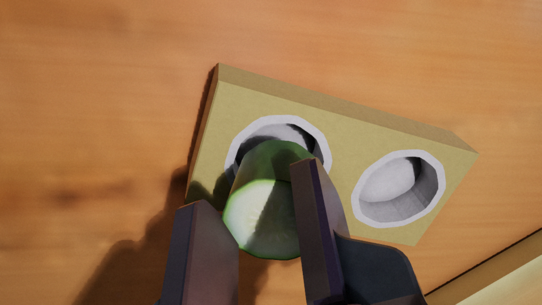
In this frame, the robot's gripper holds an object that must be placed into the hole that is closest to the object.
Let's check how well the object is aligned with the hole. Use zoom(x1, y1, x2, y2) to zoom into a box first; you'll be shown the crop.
zoom(190, 110, 340, 260)
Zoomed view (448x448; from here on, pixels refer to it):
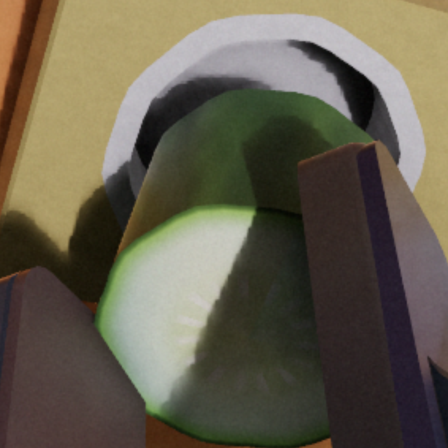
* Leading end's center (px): [270, 207]
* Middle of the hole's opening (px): [265, 162]
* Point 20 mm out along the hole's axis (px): [291, 267]
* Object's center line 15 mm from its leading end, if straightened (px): [290, 290]
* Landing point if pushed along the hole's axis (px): [263, 180]

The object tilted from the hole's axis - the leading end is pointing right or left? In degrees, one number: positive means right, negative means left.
+12.9

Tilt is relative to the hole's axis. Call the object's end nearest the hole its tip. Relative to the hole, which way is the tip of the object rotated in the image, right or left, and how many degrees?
Right, 12.9 degrees

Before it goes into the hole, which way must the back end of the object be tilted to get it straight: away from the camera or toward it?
The back end must be tilted 4.3° away from the camera.

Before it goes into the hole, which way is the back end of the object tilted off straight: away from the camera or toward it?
The back end is tilted 4.3° toward the camera.

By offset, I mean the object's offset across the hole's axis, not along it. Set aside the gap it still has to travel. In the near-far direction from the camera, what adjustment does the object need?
Move it nearer the camera.

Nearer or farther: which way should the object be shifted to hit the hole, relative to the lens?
Nearer

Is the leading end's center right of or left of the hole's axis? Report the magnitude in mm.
Left, 1 mm

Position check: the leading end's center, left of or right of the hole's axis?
Left
